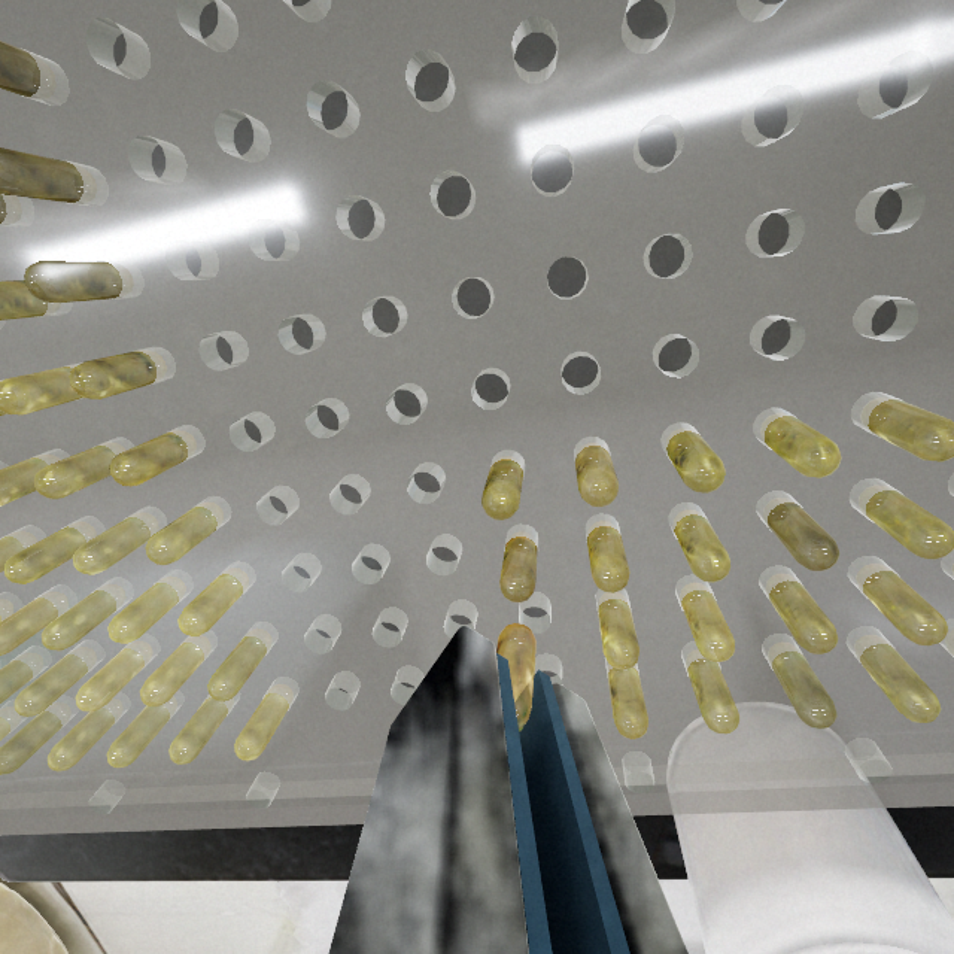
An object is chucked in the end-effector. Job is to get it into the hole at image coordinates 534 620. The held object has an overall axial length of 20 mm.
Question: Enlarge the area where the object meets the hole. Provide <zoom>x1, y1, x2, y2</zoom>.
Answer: <zoom>360, 440, 650, 730</zoom>
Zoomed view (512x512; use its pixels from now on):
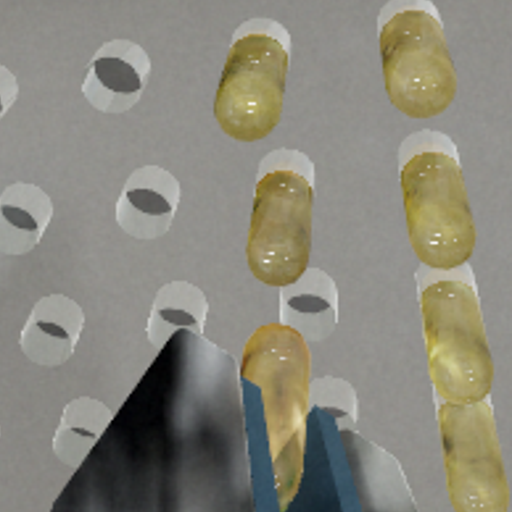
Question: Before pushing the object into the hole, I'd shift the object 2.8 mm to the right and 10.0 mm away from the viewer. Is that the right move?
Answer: No. Swing the object's rear end 3.6° toward the viewer, pivoting on its leading end. Then make that move, and slide it straight in.
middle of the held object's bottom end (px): (278, 335)
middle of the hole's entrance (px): (307, 318)
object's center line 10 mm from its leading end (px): (270, 415)
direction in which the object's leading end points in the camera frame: [0.13, -0.41, 0.90]
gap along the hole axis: 17.2 mm
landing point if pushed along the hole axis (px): (287, 238)
